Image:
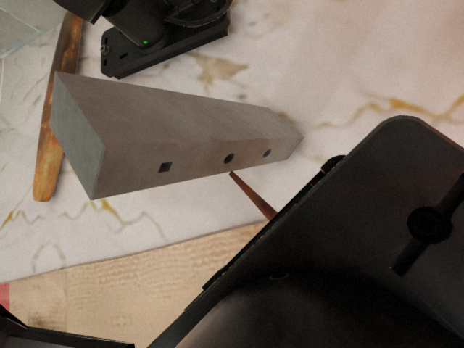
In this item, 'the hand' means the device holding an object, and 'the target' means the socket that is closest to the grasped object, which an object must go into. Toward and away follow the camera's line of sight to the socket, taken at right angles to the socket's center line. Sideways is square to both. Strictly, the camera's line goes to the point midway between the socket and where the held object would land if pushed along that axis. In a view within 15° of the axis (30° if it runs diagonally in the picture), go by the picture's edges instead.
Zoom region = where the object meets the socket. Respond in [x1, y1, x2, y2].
[190, 110, 290, 210]
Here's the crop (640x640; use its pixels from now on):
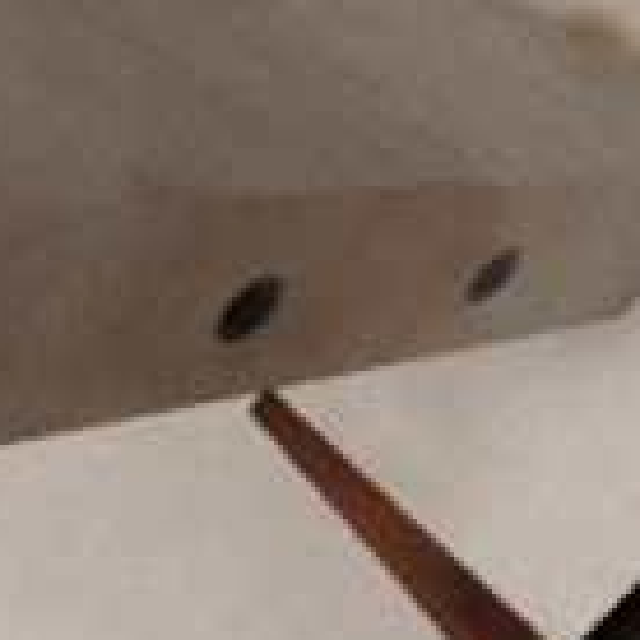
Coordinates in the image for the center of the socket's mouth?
(250, 309)
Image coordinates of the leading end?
(257, 397)
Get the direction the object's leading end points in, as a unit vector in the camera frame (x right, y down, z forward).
[-0.68, -0.70, 0.22]
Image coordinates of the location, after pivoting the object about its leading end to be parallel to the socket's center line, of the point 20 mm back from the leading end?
(391, 542)
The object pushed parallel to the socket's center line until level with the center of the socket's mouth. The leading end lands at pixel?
(223, 361)
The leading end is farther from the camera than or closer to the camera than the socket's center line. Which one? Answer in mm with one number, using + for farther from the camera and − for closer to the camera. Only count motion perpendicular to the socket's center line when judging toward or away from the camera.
4.4
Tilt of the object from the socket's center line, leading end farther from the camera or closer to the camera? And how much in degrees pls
10° closer
